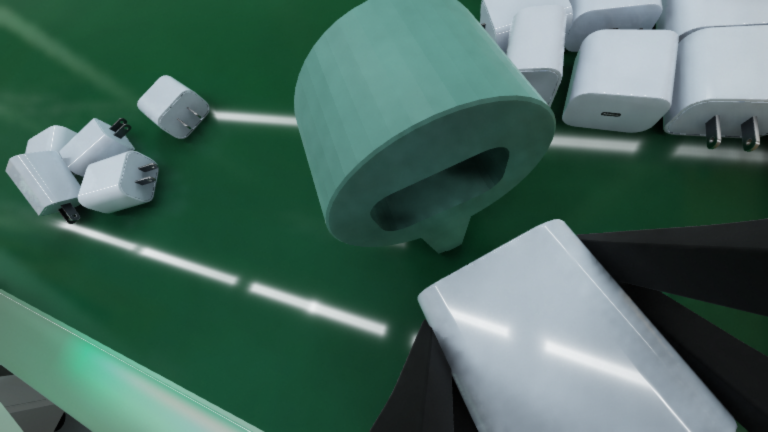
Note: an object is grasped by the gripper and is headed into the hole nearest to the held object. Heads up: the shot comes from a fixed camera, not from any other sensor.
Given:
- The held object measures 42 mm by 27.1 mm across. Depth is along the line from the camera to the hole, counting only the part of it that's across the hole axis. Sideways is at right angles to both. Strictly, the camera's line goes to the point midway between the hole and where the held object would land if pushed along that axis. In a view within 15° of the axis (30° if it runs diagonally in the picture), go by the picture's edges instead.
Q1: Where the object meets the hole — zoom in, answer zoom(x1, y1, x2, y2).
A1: zoom(290, 42, 680, 432)
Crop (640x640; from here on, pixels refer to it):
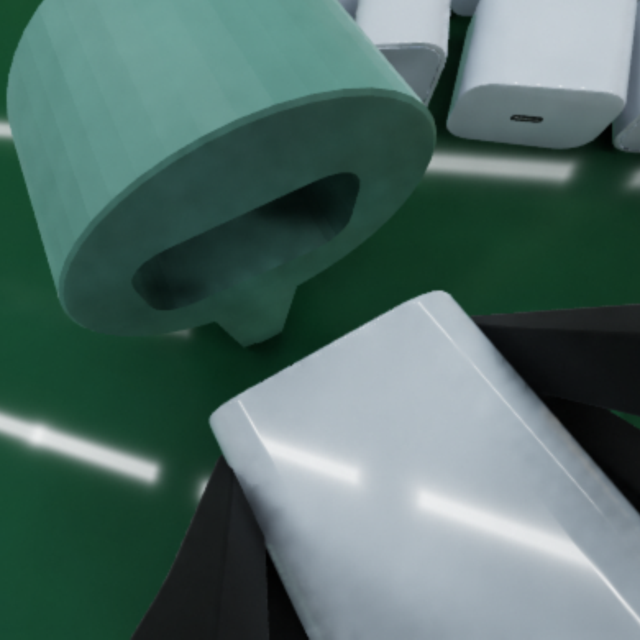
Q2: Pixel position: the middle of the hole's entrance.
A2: (245, 251)
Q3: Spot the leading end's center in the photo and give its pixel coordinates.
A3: (323, 365)
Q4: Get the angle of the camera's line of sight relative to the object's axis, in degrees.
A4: 79
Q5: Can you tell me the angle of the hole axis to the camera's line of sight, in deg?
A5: 67
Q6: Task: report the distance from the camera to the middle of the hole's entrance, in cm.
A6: 8.9 cm
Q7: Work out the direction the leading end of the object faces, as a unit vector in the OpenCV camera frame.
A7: [-0.37, -0.79, 0.49]
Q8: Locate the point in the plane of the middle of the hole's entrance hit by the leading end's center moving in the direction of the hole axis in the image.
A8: (261, 247)
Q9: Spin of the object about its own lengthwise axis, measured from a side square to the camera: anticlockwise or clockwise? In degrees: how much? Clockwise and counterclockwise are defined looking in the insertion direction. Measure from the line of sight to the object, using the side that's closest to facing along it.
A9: 2° anticlockwise
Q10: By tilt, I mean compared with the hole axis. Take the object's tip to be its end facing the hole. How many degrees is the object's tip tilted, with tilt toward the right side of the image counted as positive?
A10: -5°
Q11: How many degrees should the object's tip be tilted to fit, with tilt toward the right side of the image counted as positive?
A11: 5°
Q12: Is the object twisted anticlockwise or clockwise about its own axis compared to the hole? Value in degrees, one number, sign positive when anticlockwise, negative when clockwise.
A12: 11
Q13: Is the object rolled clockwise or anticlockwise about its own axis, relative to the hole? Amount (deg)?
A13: 11° anticlockwise
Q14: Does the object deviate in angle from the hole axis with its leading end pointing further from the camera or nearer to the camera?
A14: Further
